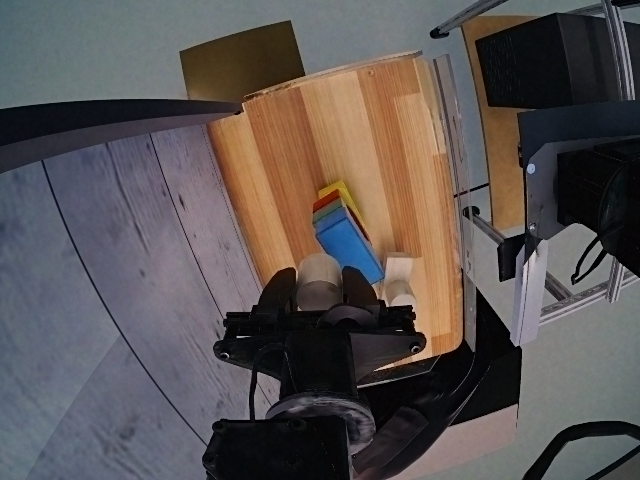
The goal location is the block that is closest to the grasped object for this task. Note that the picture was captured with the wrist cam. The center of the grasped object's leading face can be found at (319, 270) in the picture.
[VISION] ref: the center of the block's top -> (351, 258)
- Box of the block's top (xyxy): [314, 216, 385, 294]
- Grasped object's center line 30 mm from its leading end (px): (319, 299)
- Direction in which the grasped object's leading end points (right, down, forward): [0.00, -0.48, 0.88]
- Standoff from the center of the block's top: 28.4 mm
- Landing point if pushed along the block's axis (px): (319, 252)
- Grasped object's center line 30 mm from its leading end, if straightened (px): (319, 294)

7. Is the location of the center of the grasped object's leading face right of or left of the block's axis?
Left

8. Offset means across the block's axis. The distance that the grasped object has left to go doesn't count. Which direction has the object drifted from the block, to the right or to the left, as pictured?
It has drifted to the left.

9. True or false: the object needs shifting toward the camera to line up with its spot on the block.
False

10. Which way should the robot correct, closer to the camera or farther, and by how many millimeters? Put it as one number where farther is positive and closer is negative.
+7.0 mm

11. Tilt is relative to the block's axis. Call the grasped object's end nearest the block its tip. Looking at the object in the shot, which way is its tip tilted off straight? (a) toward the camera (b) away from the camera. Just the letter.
a

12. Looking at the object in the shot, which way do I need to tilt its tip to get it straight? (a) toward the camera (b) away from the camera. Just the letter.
b
